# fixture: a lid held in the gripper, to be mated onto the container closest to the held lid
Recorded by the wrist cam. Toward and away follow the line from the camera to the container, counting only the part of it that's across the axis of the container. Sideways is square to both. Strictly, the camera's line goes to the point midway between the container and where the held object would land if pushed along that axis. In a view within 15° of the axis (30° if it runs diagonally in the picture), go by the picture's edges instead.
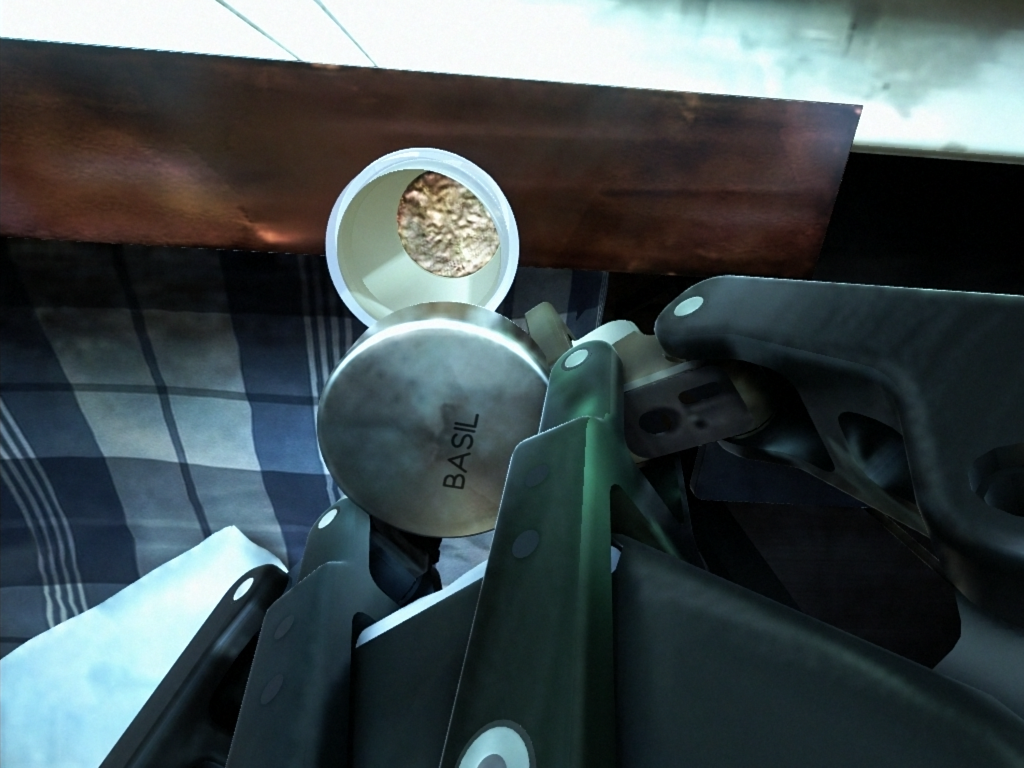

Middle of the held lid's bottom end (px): (449, 407)
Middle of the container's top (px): (419, 258)
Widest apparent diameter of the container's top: 194 px
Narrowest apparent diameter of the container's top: 178 px
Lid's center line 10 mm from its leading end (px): (444, 432)
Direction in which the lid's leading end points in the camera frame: [-0.03, -0.40, 0.92]
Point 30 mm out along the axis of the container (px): (392, 289)
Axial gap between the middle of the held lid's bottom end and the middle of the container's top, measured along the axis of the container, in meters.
Can't tell exactly from nearly end-on: probably 0.0120 to 0.0240 m. A look from the side would settle it.
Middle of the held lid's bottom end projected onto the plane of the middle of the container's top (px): (455, 377)
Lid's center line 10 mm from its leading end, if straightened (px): (445, 432)
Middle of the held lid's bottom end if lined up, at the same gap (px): (407, 272)
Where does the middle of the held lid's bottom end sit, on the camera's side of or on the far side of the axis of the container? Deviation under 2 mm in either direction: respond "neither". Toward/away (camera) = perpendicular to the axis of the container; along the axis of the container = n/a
Far side
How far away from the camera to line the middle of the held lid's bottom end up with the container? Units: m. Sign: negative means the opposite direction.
-0.0225
